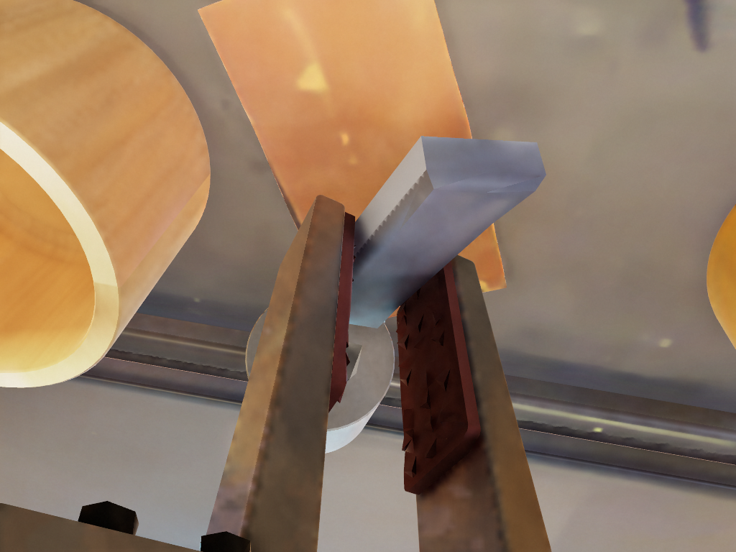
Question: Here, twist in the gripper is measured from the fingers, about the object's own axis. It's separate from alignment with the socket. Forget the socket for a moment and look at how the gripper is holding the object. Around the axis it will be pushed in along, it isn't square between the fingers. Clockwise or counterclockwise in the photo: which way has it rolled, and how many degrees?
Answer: counterclockwise, 15 degrees
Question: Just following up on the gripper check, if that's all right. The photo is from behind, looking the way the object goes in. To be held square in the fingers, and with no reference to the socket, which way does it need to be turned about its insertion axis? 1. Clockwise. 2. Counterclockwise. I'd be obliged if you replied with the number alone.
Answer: 1
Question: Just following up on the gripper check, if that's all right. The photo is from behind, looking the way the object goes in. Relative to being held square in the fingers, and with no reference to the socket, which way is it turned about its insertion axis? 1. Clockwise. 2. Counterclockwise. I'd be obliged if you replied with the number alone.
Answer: 2
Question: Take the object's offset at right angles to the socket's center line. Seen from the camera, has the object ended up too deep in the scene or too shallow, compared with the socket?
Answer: Too deep
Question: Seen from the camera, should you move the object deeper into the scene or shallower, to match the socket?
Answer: Shallower
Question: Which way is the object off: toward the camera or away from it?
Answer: Away from the camera, 4.0 mm.
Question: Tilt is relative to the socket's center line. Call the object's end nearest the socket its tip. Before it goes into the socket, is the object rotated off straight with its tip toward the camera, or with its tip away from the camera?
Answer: It's rotated with its tip toward the camera.
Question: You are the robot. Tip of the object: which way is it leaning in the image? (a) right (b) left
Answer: b
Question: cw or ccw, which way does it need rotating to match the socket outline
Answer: cw
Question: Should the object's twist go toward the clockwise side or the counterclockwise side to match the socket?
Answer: clockwise
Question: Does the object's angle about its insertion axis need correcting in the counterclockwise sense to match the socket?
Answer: No.
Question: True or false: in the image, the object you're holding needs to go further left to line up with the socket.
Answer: True
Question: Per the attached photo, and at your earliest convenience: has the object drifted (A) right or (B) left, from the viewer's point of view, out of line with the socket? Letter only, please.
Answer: A
